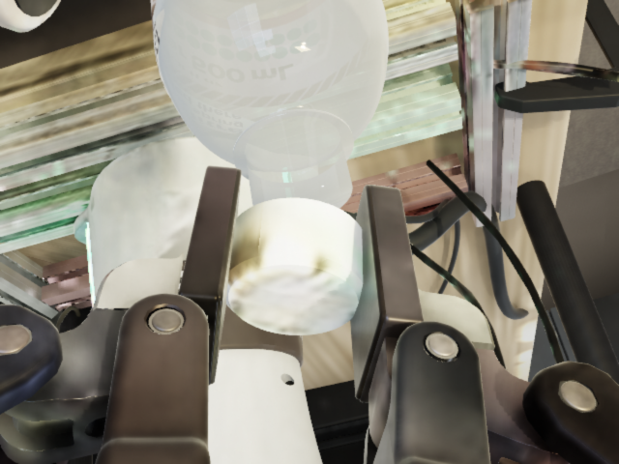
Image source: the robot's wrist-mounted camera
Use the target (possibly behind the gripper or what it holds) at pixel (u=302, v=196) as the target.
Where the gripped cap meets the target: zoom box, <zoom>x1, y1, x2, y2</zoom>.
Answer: <zoom>40, 0, 420, 380</zoom>
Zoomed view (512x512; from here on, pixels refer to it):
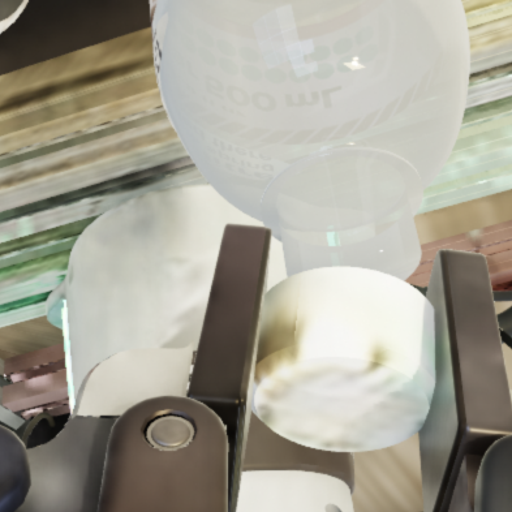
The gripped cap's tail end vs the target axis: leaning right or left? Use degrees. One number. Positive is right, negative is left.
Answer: -11
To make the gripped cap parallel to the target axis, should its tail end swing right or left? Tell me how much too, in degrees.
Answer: 11 degrees right
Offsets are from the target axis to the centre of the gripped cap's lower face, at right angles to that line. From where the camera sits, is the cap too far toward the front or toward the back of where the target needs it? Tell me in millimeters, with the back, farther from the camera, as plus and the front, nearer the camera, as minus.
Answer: -16.0 mm
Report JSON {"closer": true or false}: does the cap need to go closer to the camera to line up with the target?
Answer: {"closer": false}
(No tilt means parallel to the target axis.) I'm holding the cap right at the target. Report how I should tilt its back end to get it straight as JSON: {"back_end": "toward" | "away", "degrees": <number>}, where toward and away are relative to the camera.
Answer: {"back_end": "away", "degrees": 10}
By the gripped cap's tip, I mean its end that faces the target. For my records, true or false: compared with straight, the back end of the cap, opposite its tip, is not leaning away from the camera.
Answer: True
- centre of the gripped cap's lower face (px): (346, 327)
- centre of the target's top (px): (354, 265)
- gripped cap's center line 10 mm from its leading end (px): (343, 383)
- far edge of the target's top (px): (360, 299)
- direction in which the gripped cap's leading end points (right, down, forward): [0.04, -0.78, 0.62]
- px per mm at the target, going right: 5.7
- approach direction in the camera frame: [-0.17, -0.86, 0.49]
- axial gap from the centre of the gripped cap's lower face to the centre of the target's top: 20.5 mm
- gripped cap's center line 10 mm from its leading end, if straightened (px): (357, 388)
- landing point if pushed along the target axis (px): (326, 215)
